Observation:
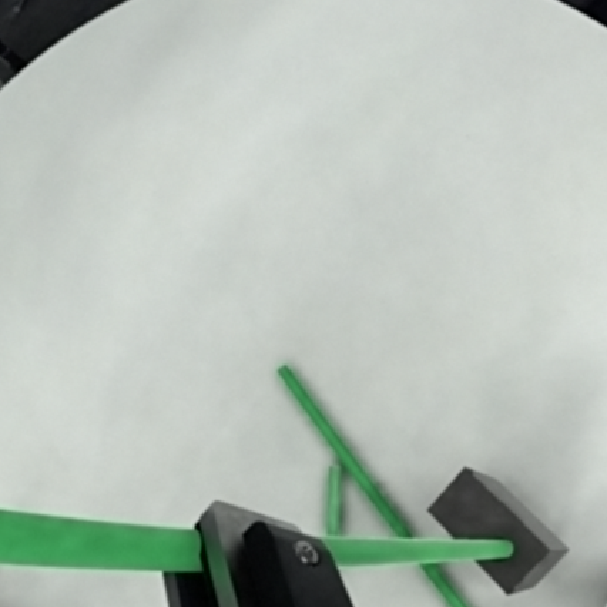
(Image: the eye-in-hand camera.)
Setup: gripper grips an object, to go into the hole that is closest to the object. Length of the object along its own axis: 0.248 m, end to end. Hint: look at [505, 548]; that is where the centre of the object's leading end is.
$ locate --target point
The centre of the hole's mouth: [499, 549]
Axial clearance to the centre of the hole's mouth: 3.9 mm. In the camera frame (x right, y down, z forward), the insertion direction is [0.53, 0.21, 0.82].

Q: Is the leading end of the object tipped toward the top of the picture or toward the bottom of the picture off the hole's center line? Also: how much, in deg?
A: 1° up

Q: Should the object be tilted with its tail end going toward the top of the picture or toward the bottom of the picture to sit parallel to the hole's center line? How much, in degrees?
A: 1° up

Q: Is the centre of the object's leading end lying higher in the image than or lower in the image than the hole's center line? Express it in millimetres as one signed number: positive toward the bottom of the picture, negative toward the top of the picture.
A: -0.5

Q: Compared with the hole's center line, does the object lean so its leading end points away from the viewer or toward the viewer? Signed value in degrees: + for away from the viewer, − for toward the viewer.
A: -1

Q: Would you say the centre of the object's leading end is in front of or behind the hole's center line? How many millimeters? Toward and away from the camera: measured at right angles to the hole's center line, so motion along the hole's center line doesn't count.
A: 4.1 mm in front

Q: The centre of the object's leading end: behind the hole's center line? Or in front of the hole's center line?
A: In front

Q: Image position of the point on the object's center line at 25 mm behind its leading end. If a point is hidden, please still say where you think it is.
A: [487, 549]

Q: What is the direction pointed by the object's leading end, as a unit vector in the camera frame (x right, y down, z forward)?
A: [0.55, 0.20, 0.81]

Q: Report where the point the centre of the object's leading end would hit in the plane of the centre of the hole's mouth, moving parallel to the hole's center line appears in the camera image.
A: [507, 548]

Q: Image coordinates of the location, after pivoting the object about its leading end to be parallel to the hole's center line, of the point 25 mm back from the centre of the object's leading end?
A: [488, 548]

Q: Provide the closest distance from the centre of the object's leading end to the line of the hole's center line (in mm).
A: 4.1
